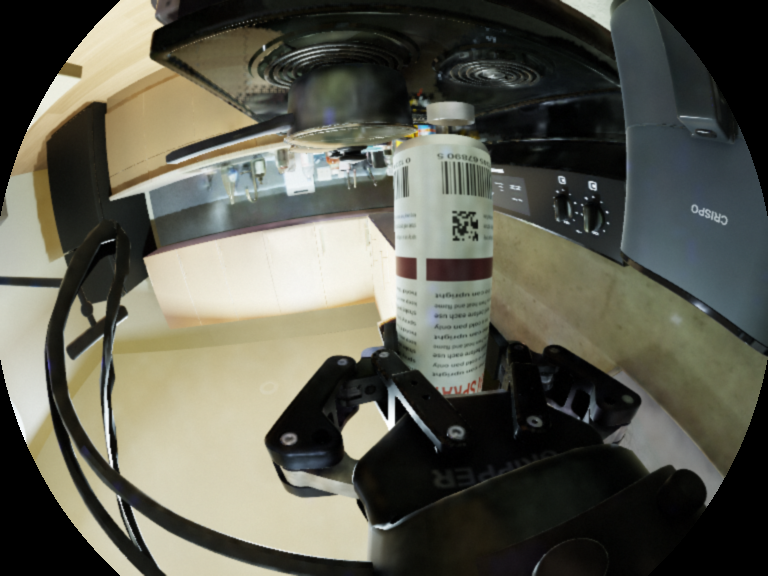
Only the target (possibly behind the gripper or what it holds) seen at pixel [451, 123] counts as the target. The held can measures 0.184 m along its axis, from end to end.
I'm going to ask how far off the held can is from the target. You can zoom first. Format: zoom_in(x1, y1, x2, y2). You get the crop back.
zoom_in(330, 90, 580, 340)
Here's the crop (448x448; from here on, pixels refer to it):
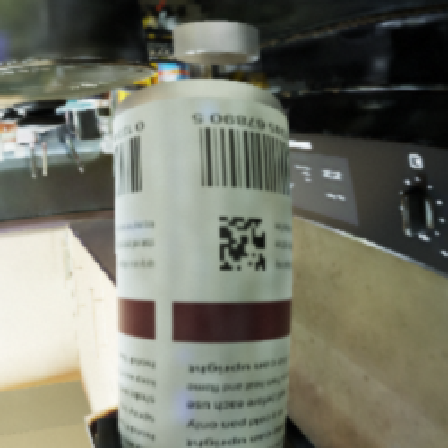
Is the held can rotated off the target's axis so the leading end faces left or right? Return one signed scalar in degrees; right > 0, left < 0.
-1
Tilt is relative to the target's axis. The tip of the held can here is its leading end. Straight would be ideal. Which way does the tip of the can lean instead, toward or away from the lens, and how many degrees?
Away from the lens, 15°
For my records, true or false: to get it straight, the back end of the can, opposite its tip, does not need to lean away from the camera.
False
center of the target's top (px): (217, 59)
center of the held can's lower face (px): (199, 106)
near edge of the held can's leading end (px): (195, 77)
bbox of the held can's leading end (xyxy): [117, 76, 281, 128]
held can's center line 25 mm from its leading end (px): (202, 184)
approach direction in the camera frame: [-0.06, -0.90, -0.43]
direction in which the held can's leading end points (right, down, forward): [-0.02, -0.98, -0.19]
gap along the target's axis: 15 mm
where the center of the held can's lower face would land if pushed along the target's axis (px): (196, 59)
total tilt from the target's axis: 15°
